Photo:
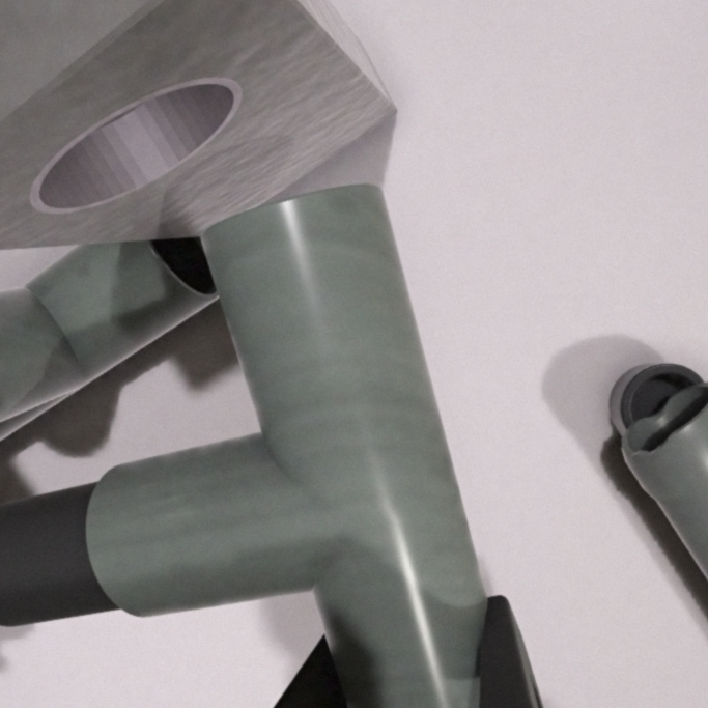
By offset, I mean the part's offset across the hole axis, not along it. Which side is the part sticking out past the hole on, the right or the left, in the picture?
right

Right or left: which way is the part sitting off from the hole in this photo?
right

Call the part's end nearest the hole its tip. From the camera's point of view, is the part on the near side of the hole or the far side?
The far side.

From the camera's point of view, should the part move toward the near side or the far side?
Toward the near side.

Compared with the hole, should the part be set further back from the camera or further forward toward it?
Further forward

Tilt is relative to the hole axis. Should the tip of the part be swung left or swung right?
It should be swung left.
